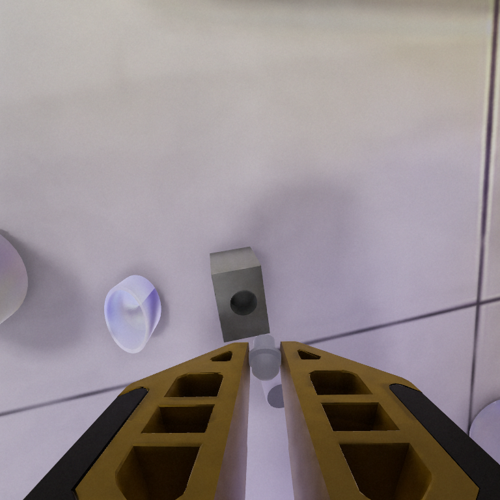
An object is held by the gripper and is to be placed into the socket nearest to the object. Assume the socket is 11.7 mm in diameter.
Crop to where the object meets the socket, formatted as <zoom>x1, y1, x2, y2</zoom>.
<zoom>190, 280, 340, 430</zoom>
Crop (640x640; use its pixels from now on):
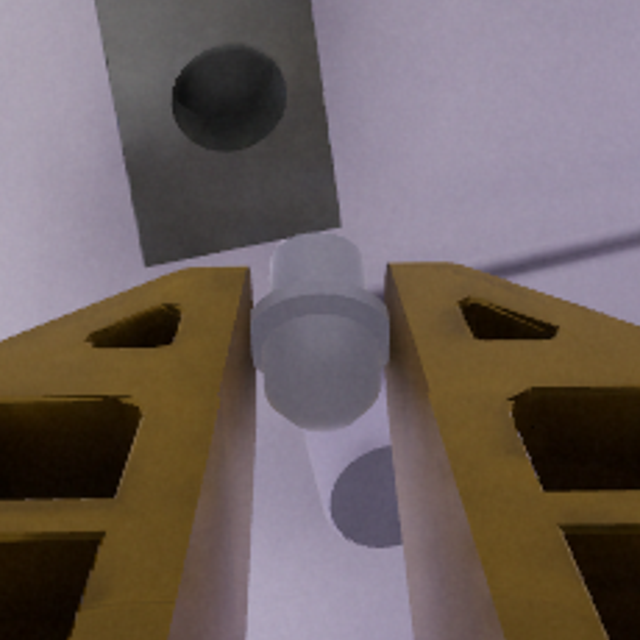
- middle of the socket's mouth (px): [229, 98]
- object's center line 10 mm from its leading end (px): [321, 377]
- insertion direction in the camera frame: [-0.15, -0.26, 0.96]
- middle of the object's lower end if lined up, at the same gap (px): [279, 268]
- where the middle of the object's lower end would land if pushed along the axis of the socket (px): [258, 96]
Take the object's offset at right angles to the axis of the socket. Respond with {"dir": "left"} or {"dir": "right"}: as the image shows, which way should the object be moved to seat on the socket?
{"dir": "left"}
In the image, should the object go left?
Yes
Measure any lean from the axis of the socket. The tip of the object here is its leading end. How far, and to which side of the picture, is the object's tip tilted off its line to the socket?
13° to the right
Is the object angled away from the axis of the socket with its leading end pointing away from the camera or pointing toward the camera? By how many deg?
toward, 14°
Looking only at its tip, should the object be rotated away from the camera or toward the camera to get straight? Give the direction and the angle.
Away from the camera, 14°
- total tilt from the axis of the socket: 19°
